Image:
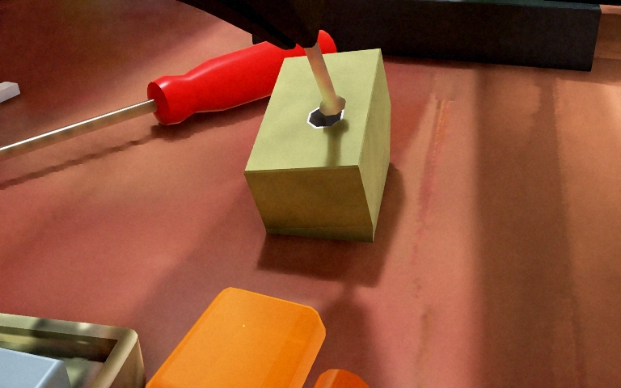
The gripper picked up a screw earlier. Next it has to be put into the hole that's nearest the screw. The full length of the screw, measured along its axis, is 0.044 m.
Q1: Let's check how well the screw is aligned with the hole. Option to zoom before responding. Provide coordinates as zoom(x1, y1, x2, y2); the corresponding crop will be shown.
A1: zoom(270, 10, 410, 150)
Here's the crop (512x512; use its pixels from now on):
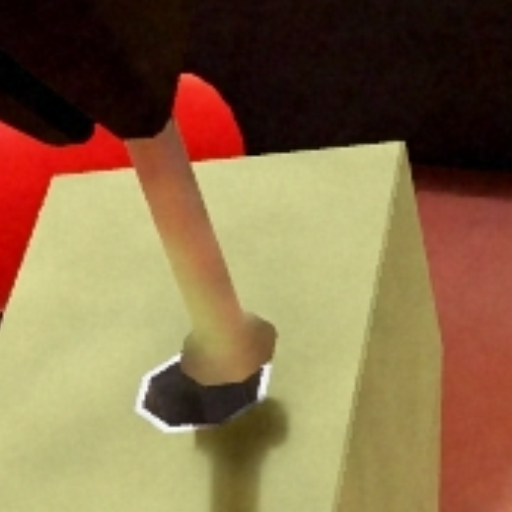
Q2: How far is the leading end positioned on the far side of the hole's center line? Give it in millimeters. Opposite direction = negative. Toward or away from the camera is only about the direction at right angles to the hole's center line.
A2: -2.2
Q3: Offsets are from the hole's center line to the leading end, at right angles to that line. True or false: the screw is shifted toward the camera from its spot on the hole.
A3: True
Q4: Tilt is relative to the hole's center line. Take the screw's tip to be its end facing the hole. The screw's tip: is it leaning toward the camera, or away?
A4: away
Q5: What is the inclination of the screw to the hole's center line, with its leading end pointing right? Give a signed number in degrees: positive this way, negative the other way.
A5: +4
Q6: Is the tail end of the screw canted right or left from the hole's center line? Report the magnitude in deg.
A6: left, 4°
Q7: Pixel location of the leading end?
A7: (232, 360)
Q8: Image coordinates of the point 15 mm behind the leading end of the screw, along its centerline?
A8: (178, 209)
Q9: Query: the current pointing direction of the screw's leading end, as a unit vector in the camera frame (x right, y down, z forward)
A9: [0.29, 0.67, 0.69]
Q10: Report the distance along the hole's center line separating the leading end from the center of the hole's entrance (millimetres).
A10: 3.4 mm
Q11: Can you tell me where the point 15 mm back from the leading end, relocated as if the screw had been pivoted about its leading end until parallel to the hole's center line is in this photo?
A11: (192, 201)
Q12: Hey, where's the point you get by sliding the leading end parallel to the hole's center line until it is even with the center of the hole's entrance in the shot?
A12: (241, 394)
